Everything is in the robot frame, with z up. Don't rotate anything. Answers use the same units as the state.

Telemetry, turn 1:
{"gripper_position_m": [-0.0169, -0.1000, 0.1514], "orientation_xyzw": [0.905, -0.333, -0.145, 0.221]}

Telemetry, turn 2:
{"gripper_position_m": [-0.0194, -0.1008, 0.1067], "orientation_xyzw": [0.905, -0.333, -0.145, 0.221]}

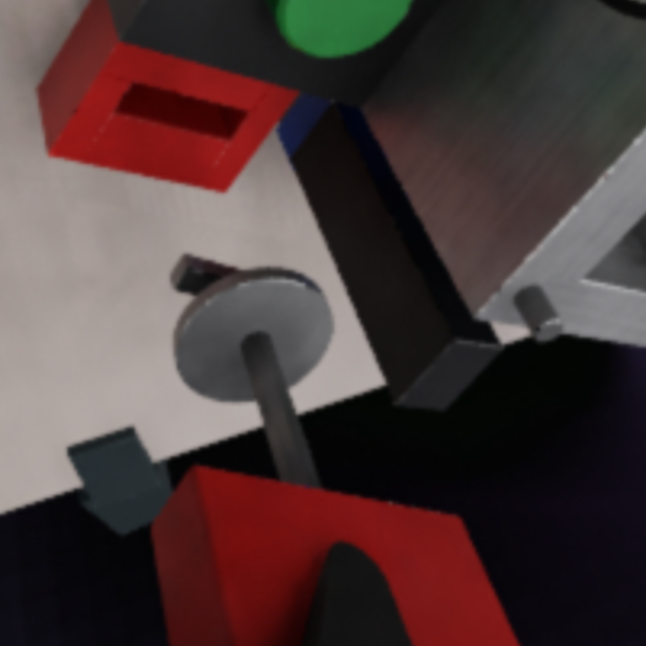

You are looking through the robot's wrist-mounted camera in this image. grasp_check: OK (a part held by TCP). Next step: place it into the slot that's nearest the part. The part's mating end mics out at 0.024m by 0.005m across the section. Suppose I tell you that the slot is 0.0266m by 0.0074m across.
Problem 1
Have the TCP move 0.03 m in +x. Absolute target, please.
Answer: [0.0106, -0.1008, 0.1067]
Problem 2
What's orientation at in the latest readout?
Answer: [0.905, -0.333, -0.145, 0.221]
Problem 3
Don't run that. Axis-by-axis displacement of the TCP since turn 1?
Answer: [-0.0025, -0.0008, -0.0447]
